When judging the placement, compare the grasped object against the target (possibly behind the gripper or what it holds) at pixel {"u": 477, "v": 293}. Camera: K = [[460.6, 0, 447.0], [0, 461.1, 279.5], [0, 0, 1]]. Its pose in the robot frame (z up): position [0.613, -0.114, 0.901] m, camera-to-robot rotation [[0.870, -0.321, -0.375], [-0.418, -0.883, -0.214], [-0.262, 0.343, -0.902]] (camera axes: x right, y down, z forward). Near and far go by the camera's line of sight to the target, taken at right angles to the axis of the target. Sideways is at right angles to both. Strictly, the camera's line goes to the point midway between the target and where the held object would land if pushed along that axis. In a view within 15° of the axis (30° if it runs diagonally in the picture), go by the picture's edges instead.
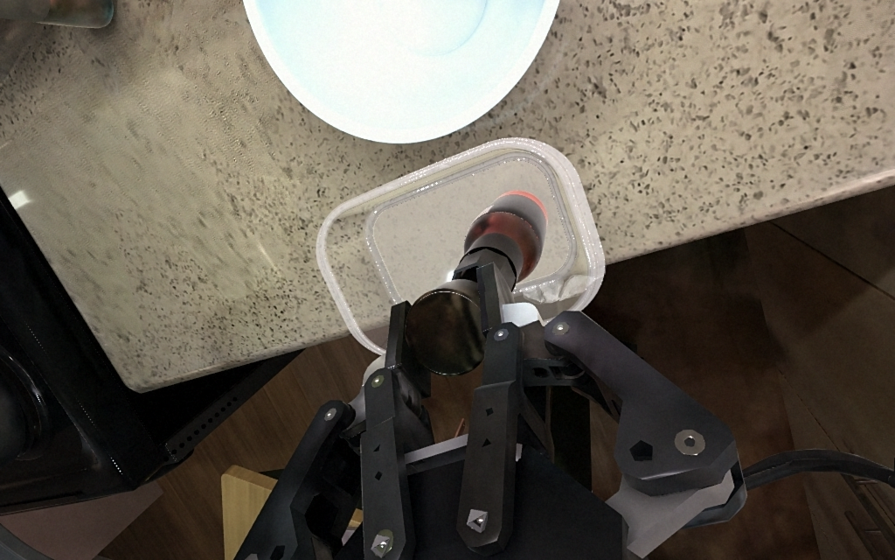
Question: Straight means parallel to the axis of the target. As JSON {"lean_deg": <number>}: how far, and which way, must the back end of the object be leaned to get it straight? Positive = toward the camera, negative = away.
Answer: {"lean_deg": -11.2}
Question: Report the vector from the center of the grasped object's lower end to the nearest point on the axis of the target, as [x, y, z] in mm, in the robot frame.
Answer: [4.7, 3.5, 0.0]
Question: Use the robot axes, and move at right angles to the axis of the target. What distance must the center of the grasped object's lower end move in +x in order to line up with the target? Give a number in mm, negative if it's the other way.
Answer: 5
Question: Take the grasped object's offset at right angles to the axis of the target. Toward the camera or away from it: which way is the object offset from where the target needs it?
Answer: Away
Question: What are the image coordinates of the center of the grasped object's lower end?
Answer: (462, 319)
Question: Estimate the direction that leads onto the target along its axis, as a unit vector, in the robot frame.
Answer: [0.00, 0.00, -1.00]
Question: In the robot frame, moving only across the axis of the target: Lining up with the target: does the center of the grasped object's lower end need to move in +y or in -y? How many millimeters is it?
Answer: 4 mm +y
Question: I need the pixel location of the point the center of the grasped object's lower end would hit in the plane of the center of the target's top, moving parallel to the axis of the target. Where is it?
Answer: (471, 302)
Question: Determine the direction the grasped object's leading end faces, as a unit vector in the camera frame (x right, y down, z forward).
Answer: [0.26, -0.13, 0.96]
